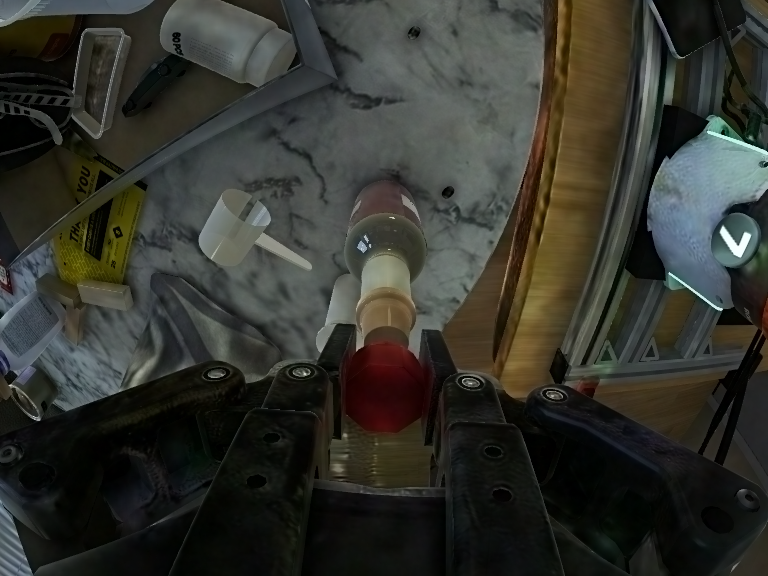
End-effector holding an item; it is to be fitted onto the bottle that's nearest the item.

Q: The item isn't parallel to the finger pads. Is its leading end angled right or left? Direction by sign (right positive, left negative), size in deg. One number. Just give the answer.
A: 0
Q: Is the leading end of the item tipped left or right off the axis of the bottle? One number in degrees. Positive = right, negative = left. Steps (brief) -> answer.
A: Leading end at (384, 375)
10 mm back along its center line: (383, 392)
If it were straight, that would be at (384, 398)
The difference has a component of 0.7 px left
At about 3.42 px/mm, that's 0.7 / 3.42 = 0.2 mm
Its tail end leans asin(0.2 / 10) = 1° that way, so its leading end points right
Final answer: 1
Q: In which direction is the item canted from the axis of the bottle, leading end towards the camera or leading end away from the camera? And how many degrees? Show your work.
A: If it were straight, the item would be seen about 44° from end-on
It's seen about 30° from end-on
Its tail end leans 44 - 30 = 14° towards the camera, so its leading end points away from the camera
Final answer: away, 14 degrees
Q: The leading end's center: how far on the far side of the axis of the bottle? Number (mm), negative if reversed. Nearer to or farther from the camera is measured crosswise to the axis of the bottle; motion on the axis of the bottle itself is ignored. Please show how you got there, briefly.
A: Leading end at (384, 375), bottle at (386, 344)
Gap along the axis ≈ 26.5 mm
Pushed straight on, it lands at (384, 326)
Its miss has a component of 18.0 px towards the camera
Scale that way ≈ 2.08 px/mm
Offset = 18.0 / 2.08 = 8.7 mm
Final answer: -8.7
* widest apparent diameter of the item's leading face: 75 px
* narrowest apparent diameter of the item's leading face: 65 px
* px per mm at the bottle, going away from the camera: 2.0
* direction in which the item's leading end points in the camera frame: [0.02, -0.27, 0.96]
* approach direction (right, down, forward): [0.00, -0.49, 0.87]
